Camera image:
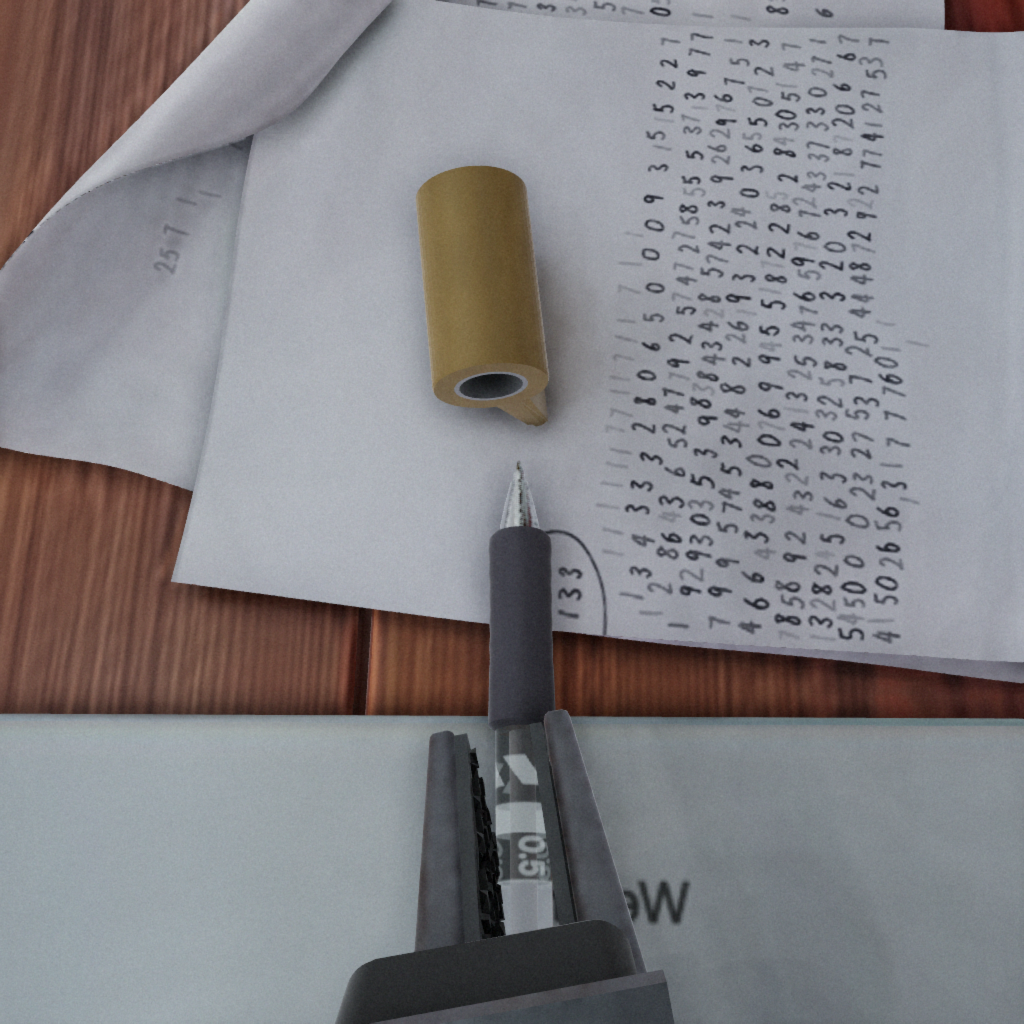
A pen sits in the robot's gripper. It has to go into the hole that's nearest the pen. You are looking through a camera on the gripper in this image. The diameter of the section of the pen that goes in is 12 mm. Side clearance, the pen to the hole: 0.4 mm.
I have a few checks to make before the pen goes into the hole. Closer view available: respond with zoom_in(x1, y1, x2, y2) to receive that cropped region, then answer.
zoom_in(300, 330, 690, 720)
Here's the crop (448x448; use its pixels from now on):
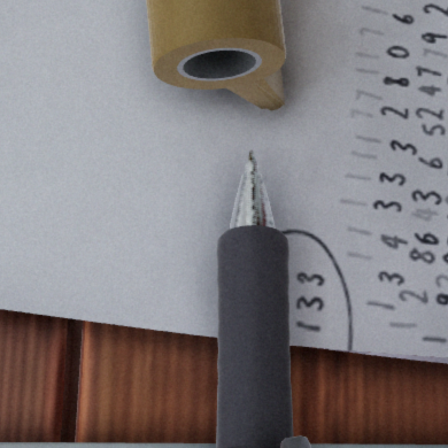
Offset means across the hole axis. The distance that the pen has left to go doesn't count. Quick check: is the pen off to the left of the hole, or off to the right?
It's off to the right.
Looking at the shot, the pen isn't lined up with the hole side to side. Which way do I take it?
Left
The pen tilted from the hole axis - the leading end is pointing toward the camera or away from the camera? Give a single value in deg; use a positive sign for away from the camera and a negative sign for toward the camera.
8
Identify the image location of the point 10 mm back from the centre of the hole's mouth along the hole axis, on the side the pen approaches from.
[225, 118]
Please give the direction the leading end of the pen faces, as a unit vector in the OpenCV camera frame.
[-0.01, -0.92, 0.40]
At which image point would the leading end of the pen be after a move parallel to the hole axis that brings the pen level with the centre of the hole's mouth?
[241, 62]
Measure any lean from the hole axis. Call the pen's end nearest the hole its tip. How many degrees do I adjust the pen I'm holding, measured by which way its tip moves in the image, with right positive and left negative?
-5°
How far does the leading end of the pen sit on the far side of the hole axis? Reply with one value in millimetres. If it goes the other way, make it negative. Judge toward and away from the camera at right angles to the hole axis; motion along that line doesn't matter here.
0
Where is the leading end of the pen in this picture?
[251, 150]
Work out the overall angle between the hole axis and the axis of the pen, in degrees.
10 deg
